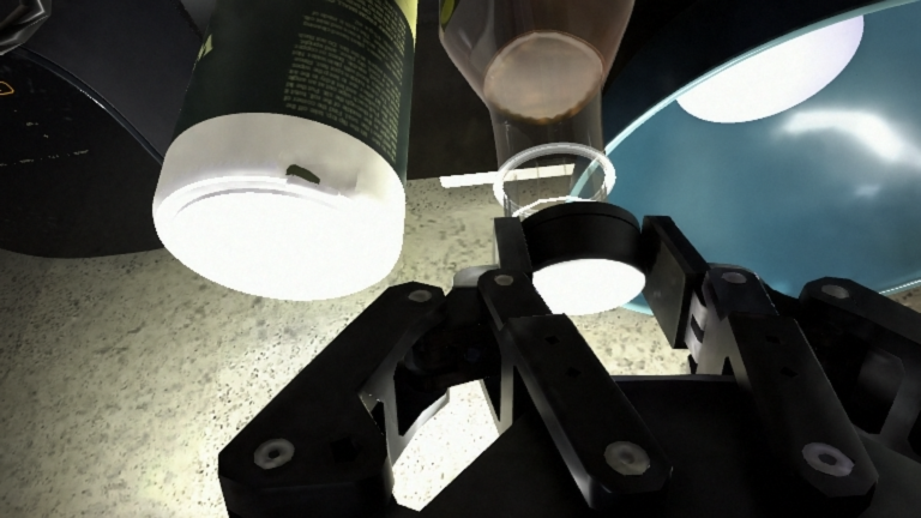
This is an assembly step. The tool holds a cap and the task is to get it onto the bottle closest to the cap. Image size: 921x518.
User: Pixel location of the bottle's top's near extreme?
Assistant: [553, 196]
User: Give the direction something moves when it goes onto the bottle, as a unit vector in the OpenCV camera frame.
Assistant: [0.00, -0.87, 0.50]
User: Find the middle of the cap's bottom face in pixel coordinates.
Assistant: [574, 236]
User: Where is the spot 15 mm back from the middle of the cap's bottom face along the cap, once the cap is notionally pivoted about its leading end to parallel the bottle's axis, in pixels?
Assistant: [579, 280]
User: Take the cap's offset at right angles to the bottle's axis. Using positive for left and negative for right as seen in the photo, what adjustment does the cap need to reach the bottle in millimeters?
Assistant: +4.6 mm
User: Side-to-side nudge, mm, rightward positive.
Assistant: -4.6 mm
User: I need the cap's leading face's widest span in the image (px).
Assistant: 130 px
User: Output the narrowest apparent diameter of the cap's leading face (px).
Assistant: 67 px
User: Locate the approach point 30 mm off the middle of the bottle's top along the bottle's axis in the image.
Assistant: [566, 315]
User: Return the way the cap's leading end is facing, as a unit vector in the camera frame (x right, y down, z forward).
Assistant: [-0.01, -0.86, 0.51]
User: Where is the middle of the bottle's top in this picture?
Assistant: [557, 227]
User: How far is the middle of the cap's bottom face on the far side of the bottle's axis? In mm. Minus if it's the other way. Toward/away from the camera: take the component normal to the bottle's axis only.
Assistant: -1.9
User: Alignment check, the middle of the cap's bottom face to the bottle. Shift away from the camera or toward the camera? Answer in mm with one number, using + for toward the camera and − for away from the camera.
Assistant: -1.9
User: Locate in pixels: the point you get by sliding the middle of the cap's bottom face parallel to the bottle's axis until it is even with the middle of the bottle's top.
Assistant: [572, 222]
